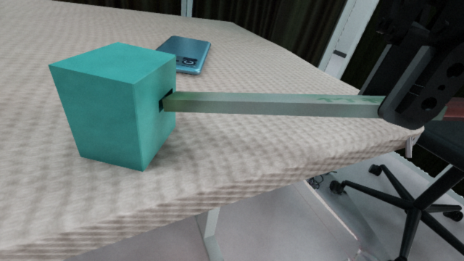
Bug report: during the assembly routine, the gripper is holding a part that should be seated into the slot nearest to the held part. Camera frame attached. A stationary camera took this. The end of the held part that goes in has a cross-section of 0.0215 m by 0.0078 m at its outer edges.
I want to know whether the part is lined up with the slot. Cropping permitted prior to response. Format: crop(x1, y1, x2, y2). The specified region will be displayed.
crop(140, 10, 300, 170)
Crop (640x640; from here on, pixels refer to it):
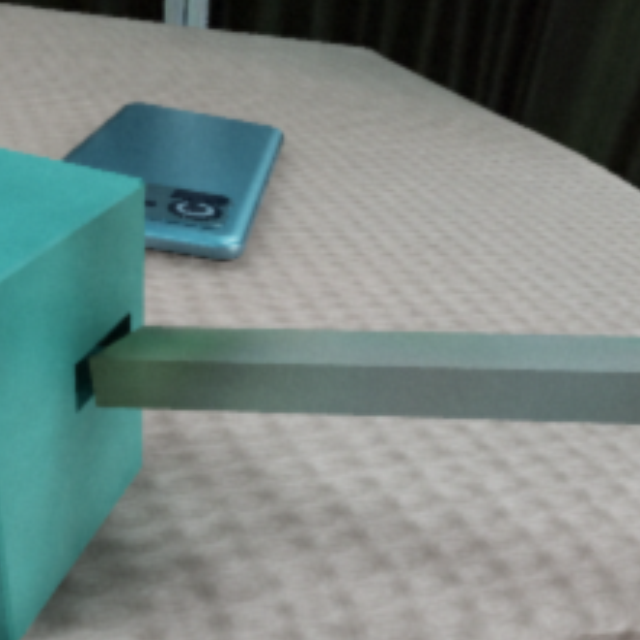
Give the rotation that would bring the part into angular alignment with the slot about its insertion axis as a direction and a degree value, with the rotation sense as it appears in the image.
anticlockwise 10 deg
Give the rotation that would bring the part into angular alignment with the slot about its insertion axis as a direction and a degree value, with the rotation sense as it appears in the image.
anticlockwise 10 deg
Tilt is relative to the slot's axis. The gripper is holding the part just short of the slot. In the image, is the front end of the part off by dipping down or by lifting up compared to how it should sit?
down
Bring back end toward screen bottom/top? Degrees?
Toward screen bottom, 11°
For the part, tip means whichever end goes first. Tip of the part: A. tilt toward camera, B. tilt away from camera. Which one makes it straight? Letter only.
A
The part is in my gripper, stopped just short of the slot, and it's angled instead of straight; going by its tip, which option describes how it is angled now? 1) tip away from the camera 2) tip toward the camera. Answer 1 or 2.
1
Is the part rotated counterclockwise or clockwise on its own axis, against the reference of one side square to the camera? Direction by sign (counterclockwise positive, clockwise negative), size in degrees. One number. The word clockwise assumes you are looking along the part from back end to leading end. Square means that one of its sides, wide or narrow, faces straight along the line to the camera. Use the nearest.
17
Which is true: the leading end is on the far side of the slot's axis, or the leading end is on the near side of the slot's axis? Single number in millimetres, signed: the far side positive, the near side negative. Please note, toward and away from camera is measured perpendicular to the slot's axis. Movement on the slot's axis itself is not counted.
-1
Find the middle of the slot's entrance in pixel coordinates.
[105, 359]
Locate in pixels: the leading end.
[119, 363]
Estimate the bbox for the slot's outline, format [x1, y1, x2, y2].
[74, 310, 131, 413]
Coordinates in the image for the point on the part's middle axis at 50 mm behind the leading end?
[420, 371]
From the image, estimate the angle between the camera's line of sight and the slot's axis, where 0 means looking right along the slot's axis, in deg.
69°
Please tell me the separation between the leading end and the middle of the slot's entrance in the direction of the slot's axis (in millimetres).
3 mm
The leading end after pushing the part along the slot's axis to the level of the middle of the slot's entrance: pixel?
[102, 360]
